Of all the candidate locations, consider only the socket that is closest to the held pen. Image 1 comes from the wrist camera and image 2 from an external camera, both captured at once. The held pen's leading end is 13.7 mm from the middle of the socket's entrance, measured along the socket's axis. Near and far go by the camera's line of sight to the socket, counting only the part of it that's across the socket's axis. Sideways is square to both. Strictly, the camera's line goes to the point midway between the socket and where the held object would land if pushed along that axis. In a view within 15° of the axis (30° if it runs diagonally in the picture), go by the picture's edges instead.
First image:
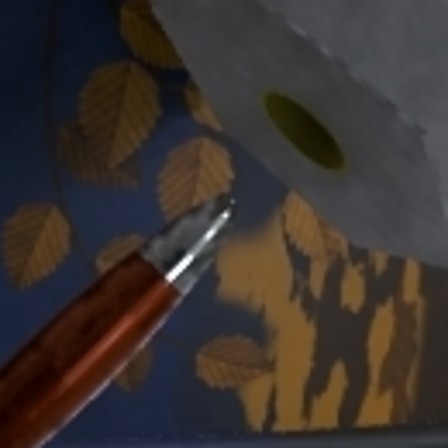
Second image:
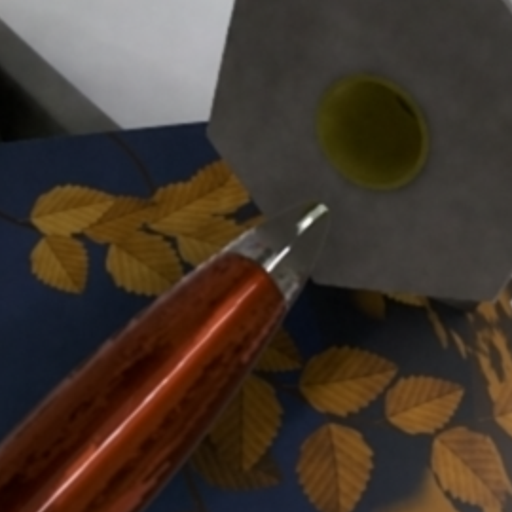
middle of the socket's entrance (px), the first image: [303, 132]
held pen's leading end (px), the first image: [232, 200]
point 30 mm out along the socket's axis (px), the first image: [164, 280]
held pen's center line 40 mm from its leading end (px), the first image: [39, 387]
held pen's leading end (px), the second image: [318, 211]
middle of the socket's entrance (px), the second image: [370, 133]
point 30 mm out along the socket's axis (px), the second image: [242, 238]
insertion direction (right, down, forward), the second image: [0.45, -0.36, 0.82]
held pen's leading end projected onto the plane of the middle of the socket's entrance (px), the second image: [365, 168]
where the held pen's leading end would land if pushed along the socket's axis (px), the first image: [291, 137]

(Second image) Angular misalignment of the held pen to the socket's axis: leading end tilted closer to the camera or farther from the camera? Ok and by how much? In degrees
closer, 7 degrees

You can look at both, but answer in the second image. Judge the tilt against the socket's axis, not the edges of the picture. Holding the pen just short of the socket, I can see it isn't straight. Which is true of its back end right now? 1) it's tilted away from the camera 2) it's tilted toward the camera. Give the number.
1

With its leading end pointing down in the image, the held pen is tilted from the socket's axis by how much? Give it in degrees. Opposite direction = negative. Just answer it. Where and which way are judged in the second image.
-4

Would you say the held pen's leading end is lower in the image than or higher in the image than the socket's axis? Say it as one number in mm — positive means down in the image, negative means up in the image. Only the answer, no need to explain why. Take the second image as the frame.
3

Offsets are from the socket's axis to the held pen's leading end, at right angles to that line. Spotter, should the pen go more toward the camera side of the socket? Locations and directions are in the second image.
Yes

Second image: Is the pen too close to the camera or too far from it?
Too far

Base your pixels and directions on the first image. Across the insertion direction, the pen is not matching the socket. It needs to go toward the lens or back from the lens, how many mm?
Toward the lens, 5 mm.

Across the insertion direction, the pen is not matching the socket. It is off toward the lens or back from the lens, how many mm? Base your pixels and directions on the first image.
Back from the lens, 5 mm.

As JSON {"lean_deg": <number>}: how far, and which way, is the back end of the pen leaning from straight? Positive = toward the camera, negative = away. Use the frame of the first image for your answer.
{"lean_deg": -8}
